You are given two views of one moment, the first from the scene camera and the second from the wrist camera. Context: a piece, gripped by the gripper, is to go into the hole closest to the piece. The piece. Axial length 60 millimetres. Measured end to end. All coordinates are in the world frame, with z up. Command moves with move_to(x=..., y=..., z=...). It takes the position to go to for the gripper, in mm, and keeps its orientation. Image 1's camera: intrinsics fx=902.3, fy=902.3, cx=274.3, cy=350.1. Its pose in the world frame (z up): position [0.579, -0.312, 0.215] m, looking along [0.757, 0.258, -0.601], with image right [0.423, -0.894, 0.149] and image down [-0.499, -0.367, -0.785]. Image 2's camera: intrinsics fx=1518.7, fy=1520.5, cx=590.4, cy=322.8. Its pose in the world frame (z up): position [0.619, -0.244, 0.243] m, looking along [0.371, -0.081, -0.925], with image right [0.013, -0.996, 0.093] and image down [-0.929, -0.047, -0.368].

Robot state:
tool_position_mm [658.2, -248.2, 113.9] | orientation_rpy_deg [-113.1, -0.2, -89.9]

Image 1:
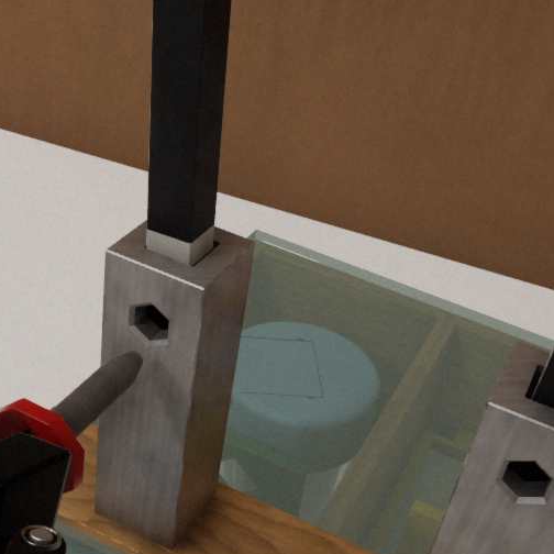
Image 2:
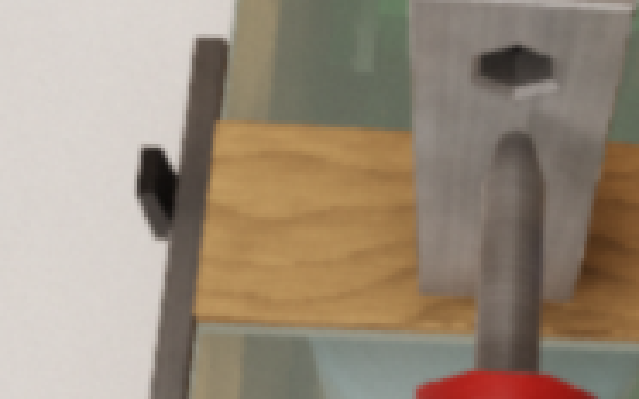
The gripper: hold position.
move_to(x=658.2, y=-248.2, z=113.9)
